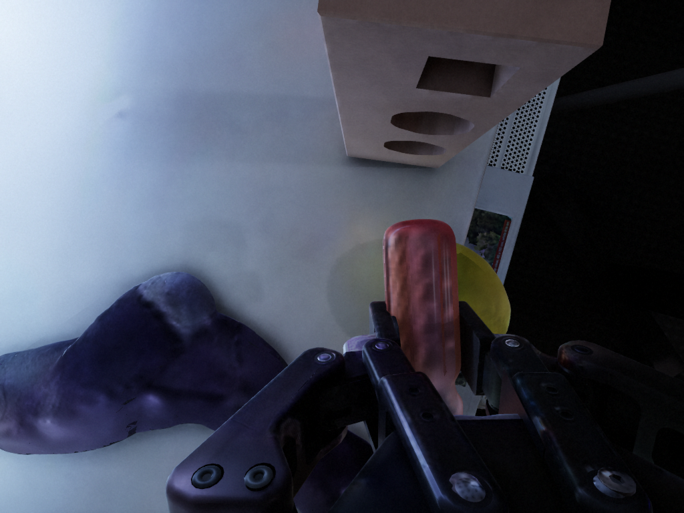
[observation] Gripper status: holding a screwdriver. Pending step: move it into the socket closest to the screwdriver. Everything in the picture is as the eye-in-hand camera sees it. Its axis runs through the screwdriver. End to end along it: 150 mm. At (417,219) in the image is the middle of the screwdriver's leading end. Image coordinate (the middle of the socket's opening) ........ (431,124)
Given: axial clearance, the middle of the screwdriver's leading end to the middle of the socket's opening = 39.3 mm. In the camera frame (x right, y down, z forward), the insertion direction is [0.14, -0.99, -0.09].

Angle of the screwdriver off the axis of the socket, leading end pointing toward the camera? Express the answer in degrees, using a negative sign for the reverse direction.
-2.3
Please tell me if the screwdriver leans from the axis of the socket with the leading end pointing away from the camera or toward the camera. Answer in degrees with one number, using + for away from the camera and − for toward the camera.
2.3
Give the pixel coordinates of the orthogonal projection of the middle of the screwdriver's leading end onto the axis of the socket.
(416,219)
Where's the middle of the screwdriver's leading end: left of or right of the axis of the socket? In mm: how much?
0.3 mm right
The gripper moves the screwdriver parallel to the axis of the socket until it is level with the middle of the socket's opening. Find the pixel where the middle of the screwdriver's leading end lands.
(432,119)
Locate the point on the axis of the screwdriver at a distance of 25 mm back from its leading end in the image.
(420,282)
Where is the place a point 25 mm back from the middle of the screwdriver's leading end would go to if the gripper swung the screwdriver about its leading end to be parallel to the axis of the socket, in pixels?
(407,281)
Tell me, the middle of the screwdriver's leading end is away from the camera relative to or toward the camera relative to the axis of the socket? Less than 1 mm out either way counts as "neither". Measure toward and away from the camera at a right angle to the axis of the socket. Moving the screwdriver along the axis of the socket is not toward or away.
toward
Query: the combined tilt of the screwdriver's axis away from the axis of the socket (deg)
11.6
